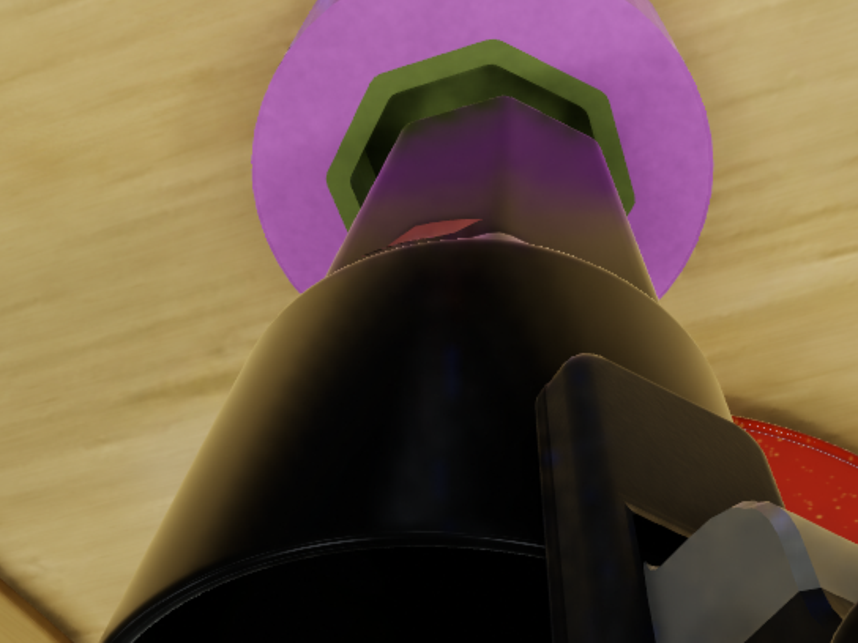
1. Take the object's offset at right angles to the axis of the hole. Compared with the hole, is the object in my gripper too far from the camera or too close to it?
It's too close to the camera.

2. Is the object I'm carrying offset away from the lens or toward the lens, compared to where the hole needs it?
It's offset toward the lens.

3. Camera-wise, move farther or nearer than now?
Farther

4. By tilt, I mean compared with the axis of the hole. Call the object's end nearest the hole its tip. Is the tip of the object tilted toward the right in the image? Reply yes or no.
yes

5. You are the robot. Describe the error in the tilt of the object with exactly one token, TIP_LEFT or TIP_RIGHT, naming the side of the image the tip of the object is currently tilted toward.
TIP_RIGHT

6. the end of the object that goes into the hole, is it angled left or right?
right

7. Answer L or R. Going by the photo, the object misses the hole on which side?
R

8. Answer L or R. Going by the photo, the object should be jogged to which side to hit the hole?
L
